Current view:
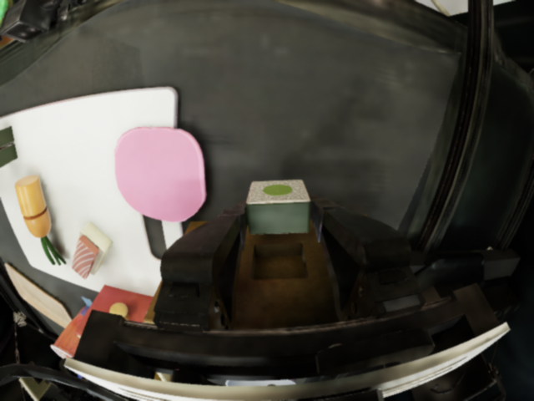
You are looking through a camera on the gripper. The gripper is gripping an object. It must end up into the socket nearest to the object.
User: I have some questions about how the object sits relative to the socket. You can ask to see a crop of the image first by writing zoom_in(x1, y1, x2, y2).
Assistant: zoom_in(190, 170, 320, 300)
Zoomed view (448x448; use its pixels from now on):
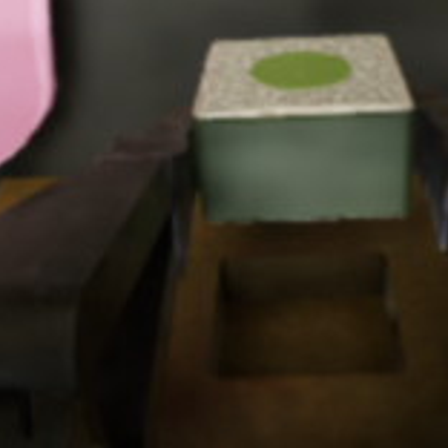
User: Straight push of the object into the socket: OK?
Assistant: Not yet. Shift the object 0.9 mm to the left and 8.7 mm toward the viewer. Then slide it straight in.
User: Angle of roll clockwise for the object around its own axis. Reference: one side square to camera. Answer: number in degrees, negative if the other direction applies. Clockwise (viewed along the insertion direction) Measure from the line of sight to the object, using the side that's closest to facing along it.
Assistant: -1
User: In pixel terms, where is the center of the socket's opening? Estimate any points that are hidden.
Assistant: [304, 311]
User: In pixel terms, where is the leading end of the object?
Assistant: [303, 166]
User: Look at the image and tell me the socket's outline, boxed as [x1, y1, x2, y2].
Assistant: [206, 251, 407, 378]
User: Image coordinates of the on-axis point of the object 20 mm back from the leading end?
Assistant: [301, 75]
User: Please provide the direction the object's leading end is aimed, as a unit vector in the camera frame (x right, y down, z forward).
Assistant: [0.05, 0.88, 0.47]
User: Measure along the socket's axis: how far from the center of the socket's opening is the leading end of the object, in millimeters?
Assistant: 30.3 mm
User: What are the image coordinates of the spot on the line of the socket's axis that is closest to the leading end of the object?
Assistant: [300, 191]
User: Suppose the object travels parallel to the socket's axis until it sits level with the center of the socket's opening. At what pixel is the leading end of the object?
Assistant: [308, 284]
